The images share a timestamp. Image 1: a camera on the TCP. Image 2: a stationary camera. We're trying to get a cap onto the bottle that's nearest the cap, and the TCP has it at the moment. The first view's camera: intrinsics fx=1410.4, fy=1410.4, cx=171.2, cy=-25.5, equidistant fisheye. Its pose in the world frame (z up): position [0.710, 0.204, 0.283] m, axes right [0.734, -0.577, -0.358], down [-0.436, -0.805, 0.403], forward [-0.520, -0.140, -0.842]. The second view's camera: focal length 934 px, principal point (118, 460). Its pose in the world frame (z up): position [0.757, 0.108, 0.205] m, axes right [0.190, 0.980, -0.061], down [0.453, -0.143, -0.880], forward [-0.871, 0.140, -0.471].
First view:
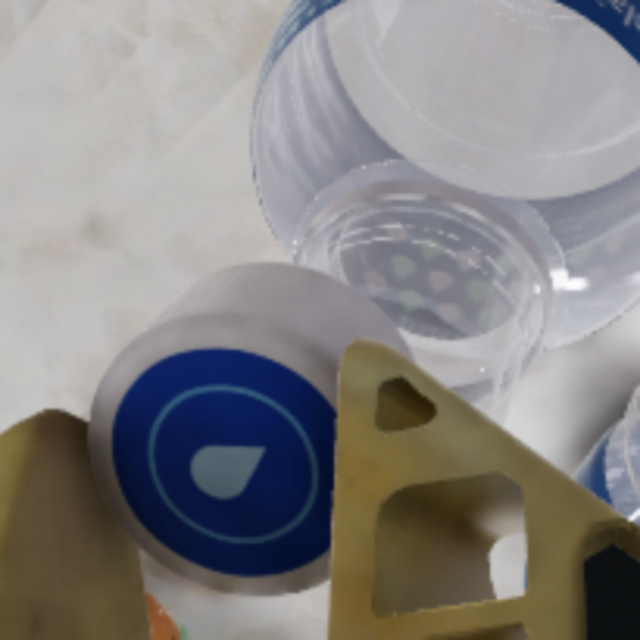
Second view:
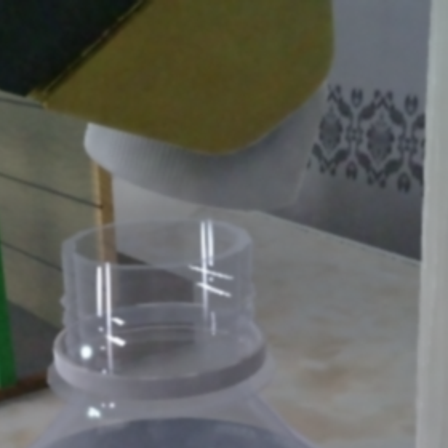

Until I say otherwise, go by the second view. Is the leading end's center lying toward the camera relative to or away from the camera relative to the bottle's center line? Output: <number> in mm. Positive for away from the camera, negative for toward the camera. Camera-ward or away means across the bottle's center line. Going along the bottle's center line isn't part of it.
8
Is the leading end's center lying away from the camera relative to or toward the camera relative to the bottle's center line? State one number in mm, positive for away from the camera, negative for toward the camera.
8
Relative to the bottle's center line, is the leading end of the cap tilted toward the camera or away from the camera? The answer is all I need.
away
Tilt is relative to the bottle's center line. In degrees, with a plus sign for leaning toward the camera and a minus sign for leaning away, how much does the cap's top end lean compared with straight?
+6°
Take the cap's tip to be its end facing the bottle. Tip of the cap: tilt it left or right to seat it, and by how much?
Right by 16°
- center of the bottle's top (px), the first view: (389, 384)
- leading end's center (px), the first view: (279, 402)
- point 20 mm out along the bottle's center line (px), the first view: (338, 515)
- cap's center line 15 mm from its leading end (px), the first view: (232, 465)
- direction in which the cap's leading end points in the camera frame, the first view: [0.36, -0.13, 0.92]
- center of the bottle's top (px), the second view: (154, 241)
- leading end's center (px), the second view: (191, 167)
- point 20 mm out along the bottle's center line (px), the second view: (148, 85)
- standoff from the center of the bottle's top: 8 mm
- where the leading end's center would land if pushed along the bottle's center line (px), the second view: (193, 223)
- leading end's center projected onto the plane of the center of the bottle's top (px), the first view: (302, 354)
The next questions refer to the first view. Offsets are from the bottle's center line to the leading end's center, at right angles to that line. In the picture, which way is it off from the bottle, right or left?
left
